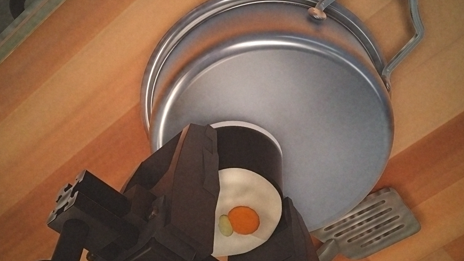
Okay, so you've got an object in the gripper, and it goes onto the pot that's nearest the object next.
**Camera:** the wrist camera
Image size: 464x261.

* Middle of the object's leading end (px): (229, 162)
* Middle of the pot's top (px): (273, 151)
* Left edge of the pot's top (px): (155, 163)
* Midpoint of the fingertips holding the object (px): (228, 182)
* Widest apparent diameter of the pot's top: 238 px
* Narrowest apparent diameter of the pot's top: 198 px
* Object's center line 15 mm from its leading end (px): (226, 195)
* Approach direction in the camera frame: [-0.04, -0.51, 0.86]
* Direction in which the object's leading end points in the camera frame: [0.04, -0.65, 0.76]
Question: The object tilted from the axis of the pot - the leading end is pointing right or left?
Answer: Right
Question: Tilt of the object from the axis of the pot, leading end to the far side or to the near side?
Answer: Near side
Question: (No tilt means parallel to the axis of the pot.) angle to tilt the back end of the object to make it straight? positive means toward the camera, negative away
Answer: +9°
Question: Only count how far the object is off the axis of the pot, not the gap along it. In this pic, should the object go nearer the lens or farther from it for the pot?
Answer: Farther
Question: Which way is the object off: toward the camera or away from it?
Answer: Toward the camera, 3.2 mm.
